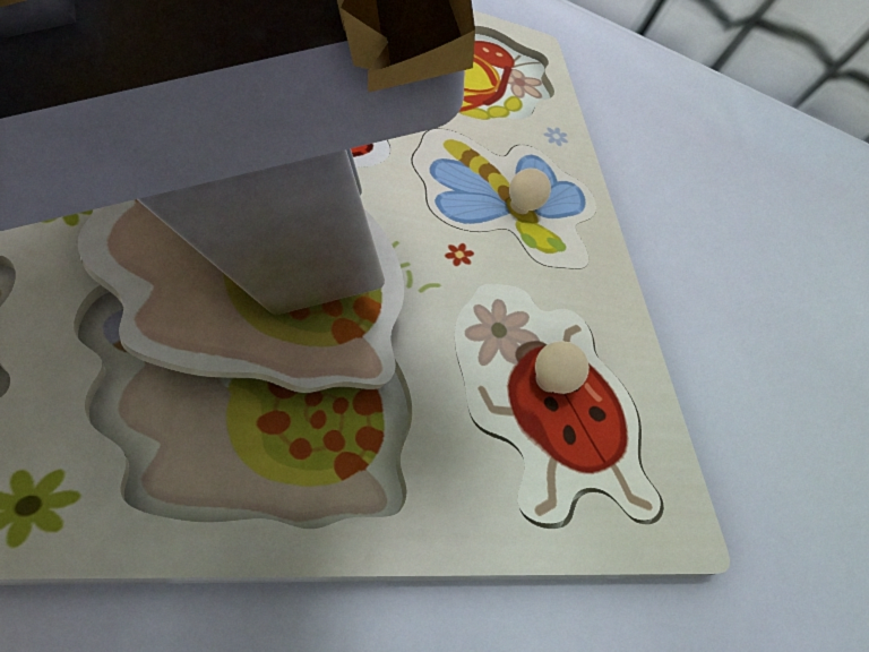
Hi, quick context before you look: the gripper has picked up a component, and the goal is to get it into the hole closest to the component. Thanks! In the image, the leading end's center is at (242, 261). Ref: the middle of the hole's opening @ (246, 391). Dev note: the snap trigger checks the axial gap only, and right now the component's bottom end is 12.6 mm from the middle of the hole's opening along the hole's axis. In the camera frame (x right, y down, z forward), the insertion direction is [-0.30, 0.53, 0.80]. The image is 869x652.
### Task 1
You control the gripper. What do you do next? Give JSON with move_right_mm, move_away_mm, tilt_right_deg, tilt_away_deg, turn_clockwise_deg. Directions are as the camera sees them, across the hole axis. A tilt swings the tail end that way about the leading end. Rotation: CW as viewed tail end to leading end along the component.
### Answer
{"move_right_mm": 1.1, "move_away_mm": -23.2, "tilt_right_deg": -6, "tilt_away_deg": 10, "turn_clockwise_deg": 0}
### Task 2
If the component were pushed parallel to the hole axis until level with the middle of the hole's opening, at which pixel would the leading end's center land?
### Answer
(241, 296)
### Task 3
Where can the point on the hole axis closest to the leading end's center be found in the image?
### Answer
(246, 362)
